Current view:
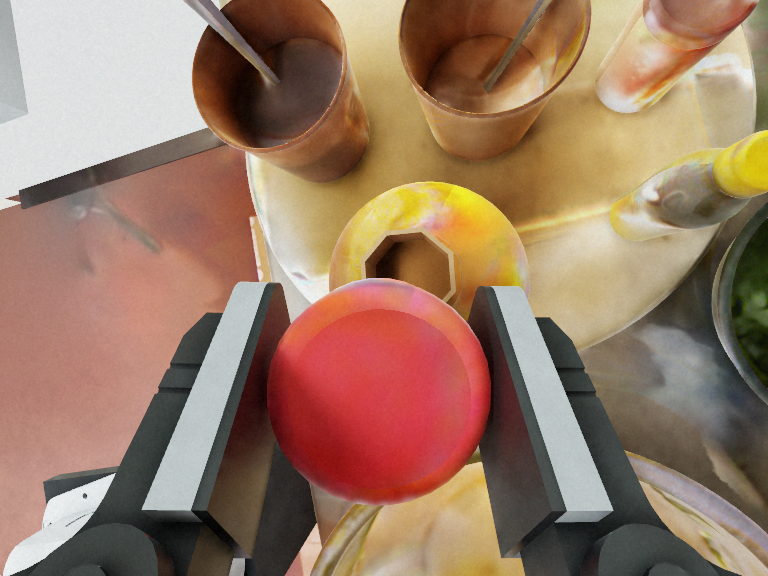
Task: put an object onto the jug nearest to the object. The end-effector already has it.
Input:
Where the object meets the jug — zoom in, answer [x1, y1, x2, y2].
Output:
[260, 160, 640, 540]
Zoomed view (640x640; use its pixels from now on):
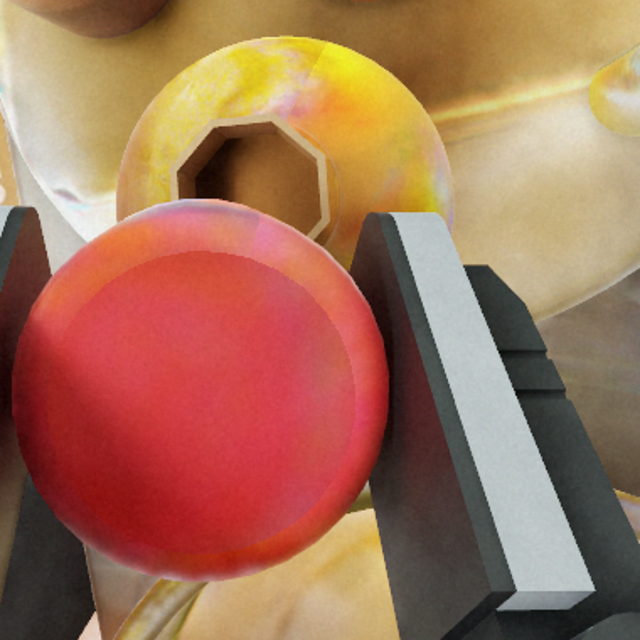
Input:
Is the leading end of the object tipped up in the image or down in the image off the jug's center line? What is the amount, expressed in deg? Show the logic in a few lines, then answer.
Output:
Leading end at (199, 341)
20 mm back along its center line: (202, 397)
If it were straight, that would be at (156, 381)
The difference has a component of 15.3 px down in the image
At about 10.78 px/mm, that's 15.3 / 10.78 = 1.4 mm
Its rear end leans asin(1.4 / 20) = 4° that way, so its leading end points up in the image
Final answer: Up, 4°
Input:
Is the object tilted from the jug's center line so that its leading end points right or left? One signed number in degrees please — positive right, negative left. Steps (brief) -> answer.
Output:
Leading end at (199, 341)
20 mm back along its center line: (202, 397)
If it were straight, that would be at (156, 381)
The difference has a component of 45.2 px right
At about 10.47 px/mm, that's 45.2 / 10.47 = 4.3 mm
Its rear end leans asin(4.3 / 20) = 12° that way, so its leading end points left
Final answer: -12
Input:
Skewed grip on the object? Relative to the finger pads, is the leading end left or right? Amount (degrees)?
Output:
0°
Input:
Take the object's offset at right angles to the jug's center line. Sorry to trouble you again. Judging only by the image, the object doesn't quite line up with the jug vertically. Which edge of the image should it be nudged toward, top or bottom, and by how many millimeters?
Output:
Top, 19.8 mm
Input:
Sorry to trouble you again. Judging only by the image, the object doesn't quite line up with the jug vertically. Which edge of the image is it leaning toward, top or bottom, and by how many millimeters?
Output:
Bottom, 19.8 mm
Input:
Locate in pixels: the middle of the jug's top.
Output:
(247, 195)
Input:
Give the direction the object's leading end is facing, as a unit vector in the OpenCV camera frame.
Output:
[-0.03, -0.06, 1.00]
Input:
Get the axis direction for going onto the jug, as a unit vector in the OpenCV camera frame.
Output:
[0.19, 0.01, 0.98]
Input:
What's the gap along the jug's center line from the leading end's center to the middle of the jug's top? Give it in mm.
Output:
Hard to tell from nearly end-on: about 25 to 37 mm. A side view would settle it.
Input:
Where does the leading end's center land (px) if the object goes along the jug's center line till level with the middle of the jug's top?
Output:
(239, 305)
